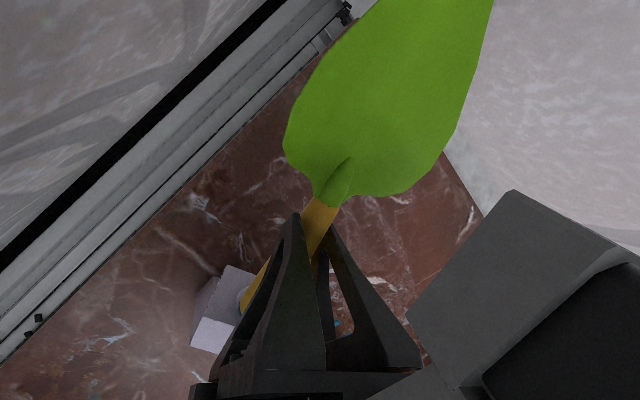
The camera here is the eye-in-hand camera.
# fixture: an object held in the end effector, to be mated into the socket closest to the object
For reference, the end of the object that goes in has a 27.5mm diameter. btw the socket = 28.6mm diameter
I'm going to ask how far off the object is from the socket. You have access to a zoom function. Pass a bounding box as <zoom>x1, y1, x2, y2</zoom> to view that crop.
<zoom>150, 190, 360, 400</zoom>
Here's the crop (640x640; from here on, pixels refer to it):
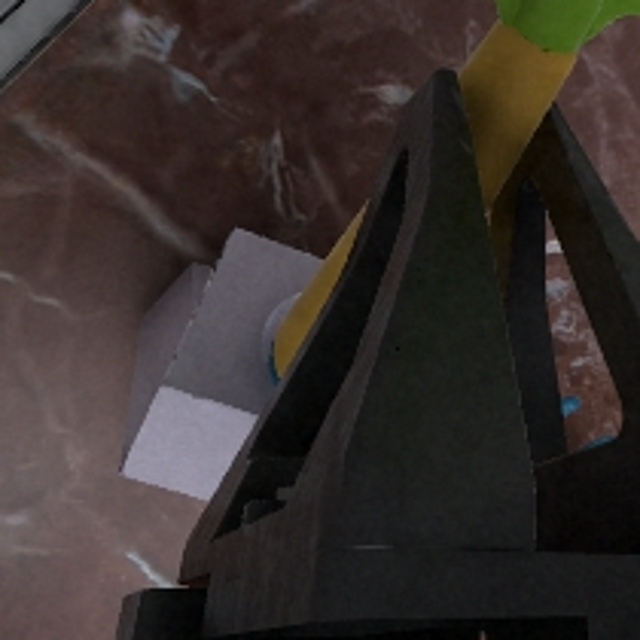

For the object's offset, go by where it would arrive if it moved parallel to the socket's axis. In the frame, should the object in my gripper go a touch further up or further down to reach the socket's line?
up

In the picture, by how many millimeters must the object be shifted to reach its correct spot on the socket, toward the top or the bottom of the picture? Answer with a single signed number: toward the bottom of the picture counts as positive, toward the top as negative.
-9 mm

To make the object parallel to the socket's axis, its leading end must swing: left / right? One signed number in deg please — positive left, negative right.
-1.0

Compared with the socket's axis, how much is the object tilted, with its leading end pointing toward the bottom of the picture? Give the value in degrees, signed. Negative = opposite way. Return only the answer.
5.7

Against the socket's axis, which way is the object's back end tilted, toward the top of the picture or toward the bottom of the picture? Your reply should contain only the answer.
Up
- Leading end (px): [325, 366]
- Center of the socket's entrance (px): [321, 344]
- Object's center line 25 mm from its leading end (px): [366, 303]
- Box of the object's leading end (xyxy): [267, 315, 379, 423]
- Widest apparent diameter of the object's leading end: 115 px
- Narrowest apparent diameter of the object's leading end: 104 px
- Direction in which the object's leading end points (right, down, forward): [-0.46, 0.74, 0.49]
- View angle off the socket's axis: 30.7°
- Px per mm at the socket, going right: 4.1
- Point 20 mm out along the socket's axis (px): [349, 304]
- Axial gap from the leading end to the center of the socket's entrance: 7 mm
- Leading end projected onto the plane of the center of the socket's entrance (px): [315, 380]
